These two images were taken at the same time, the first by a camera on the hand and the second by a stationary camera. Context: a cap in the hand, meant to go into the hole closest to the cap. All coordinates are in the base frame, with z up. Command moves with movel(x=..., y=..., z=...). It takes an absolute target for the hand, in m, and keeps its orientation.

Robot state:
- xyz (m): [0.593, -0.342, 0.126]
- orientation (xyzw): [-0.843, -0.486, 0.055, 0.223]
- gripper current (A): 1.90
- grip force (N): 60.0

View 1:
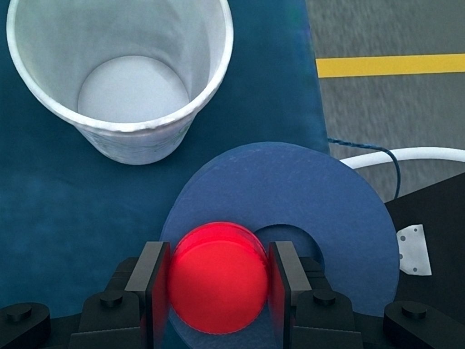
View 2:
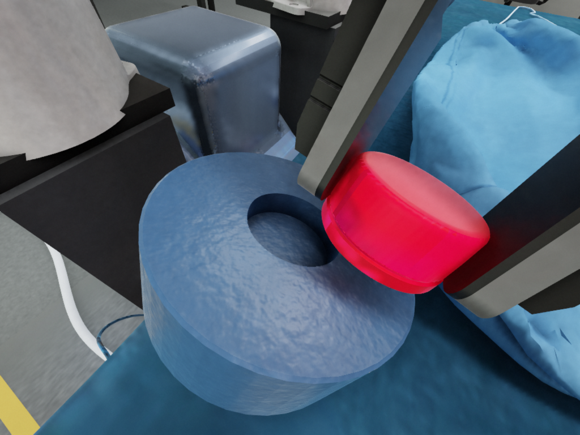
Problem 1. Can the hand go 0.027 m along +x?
movel(x=0.620, y=-0.342, z=0.126)
